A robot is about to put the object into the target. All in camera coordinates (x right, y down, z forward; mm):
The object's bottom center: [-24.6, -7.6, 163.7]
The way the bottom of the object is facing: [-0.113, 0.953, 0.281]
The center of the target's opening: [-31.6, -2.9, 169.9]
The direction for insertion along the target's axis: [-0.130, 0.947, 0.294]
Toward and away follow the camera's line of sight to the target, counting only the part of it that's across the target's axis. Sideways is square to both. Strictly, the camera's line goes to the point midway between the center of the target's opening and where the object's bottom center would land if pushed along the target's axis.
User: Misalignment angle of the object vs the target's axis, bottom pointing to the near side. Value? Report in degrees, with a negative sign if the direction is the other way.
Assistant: +1
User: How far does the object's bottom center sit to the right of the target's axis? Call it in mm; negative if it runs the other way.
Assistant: +5.4
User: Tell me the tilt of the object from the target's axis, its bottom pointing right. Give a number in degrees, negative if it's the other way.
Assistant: +1
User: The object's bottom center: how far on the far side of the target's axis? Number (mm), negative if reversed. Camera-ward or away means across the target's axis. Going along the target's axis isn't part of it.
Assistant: -5.3
